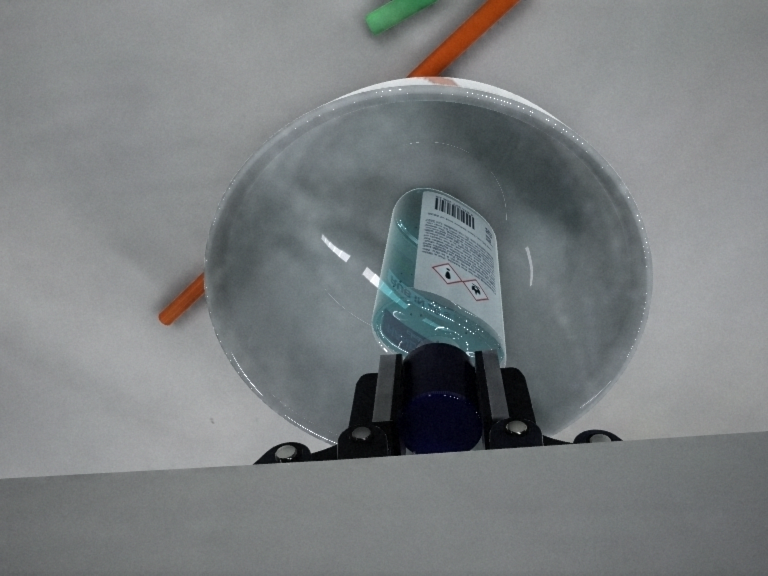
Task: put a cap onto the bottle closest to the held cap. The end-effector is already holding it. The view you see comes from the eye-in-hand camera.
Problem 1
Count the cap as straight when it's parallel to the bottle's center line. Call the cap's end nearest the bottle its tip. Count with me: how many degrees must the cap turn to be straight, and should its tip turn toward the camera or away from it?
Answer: 6.0 degrees, toward the camera.
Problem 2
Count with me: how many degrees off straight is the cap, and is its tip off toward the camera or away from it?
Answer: 6.0 degrees, away from the camera.
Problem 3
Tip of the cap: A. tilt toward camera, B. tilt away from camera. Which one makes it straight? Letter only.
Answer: A
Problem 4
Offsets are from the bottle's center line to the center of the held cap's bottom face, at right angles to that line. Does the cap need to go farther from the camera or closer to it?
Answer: Farther from the camera, by 1.8 mm.
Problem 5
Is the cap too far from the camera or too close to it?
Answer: Too close to the camera, by 1.8 mm.
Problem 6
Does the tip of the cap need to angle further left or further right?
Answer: Further right
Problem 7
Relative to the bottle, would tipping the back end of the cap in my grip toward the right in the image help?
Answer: No
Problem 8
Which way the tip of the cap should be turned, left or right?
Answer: It should be turned to the right.
